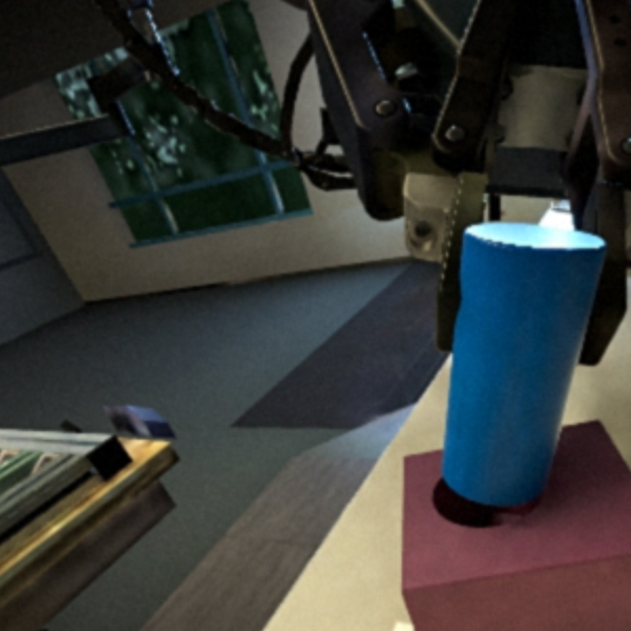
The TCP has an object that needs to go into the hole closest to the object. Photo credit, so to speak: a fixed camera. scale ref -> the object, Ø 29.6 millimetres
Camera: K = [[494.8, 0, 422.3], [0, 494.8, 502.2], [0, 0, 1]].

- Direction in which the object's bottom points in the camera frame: [-0.06, 0.79, 0.61]
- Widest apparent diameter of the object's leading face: 106 px
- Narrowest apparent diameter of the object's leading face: 58 px
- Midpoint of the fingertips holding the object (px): (517, 334)
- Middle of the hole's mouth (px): (487, 489)

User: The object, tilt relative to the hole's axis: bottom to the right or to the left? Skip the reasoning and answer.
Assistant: Left

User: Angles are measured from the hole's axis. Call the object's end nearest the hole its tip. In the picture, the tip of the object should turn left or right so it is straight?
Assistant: right
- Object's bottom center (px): (493, 475)
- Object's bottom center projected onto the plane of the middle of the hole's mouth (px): (496, 492)
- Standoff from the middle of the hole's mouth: 6 mm

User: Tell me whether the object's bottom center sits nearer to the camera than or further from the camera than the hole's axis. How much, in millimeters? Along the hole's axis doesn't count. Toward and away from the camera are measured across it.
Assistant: 2 mm nearer

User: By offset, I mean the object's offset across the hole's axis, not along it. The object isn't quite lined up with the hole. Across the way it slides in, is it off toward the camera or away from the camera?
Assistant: toward
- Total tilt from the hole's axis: 15.1°
